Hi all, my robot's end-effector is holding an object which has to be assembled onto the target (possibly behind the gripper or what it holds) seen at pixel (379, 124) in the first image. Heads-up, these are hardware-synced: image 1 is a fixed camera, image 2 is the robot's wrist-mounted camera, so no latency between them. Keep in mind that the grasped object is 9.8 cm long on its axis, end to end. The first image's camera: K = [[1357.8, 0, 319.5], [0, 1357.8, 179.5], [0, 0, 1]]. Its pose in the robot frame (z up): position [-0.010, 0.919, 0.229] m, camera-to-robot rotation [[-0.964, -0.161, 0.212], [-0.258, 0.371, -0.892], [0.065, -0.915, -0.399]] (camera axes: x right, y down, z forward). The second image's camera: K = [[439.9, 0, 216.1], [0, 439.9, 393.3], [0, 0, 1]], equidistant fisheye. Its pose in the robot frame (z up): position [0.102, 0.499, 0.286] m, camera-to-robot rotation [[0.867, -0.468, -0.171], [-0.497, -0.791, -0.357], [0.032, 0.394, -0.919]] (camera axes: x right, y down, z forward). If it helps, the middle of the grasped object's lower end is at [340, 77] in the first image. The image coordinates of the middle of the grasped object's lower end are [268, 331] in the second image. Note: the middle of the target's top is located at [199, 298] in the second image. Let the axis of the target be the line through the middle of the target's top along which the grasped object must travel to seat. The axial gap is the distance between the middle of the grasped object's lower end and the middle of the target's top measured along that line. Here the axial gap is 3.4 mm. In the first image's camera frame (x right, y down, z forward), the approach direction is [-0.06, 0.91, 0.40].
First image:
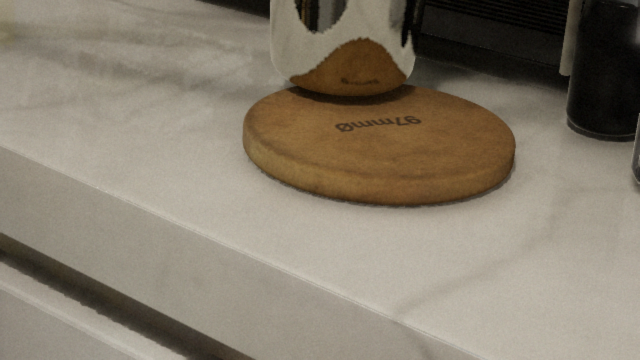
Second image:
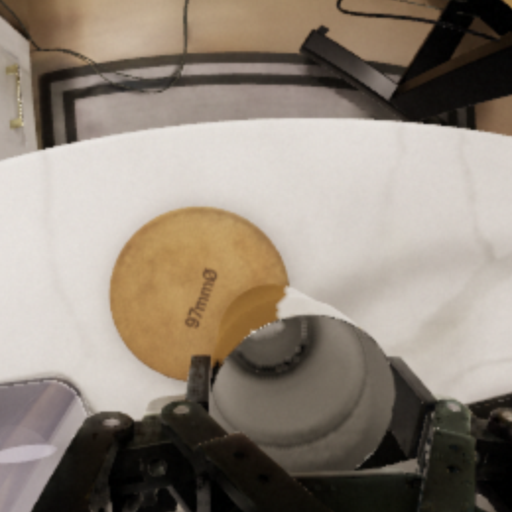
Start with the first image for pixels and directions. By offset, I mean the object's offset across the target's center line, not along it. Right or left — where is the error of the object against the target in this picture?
Left

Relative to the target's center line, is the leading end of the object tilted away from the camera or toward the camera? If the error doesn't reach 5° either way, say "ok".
ok

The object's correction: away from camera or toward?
Toward the camera.

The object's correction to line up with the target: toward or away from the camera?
Toward
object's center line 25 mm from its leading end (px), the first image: [345, 16]
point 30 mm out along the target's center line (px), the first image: [386, 46]
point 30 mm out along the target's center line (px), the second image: [198, 309]
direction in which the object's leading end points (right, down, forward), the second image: [-0.02, -0.40, 0.91]
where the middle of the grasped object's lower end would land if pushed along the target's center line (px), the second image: [268, 330]
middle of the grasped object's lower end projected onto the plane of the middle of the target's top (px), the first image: [339, 85]

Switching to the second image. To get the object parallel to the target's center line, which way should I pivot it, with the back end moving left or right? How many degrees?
right, 1°
